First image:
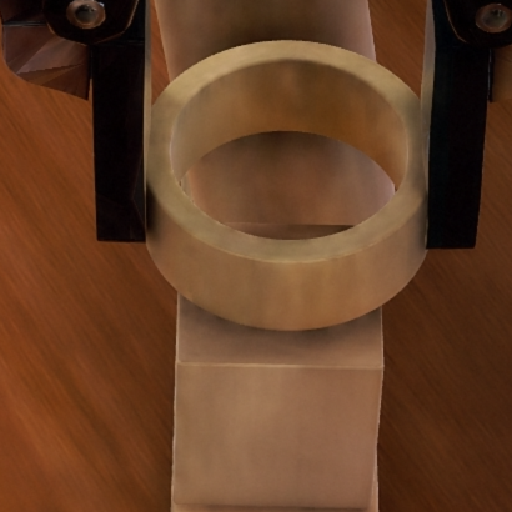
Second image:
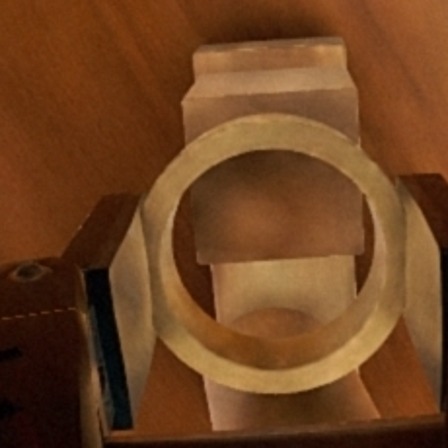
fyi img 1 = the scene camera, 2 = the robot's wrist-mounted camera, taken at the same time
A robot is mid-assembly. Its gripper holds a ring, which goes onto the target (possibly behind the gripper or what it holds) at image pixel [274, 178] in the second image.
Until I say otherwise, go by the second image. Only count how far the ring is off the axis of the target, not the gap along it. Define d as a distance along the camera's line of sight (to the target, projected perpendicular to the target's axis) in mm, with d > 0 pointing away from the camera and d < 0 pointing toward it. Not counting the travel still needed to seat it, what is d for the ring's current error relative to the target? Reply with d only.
8.8
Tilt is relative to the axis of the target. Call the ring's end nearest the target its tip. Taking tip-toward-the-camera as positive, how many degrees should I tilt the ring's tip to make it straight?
7 degrees
